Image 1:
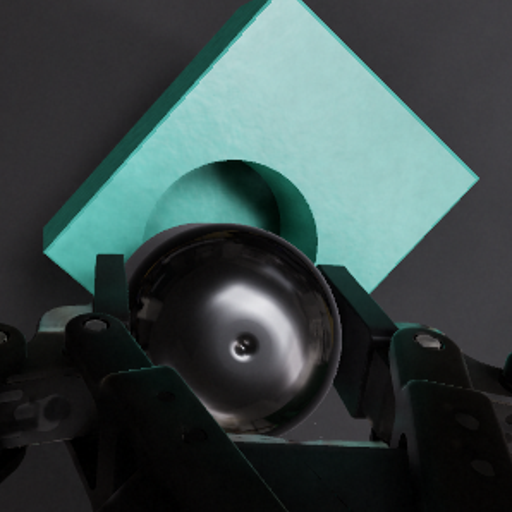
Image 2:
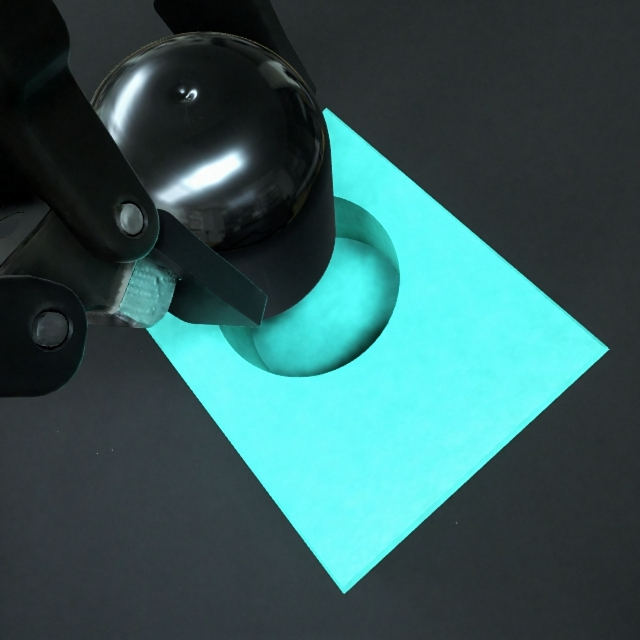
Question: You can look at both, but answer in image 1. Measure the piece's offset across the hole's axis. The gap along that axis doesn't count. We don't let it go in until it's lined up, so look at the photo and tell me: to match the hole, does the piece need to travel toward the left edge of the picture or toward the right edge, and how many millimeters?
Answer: Toward the right edge, 10.2 mm
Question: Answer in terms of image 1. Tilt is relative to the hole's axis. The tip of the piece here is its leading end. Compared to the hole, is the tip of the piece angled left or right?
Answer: Right.
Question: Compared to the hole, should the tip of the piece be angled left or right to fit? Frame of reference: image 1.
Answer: Left.
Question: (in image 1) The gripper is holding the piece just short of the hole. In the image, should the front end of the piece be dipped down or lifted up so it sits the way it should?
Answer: up
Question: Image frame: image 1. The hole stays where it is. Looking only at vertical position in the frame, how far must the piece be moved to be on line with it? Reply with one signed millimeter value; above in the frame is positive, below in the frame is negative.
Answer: +17.3 mm
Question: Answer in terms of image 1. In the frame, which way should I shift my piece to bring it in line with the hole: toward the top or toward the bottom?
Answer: top
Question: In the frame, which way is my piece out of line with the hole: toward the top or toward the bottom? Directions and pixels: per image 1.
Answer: bottom
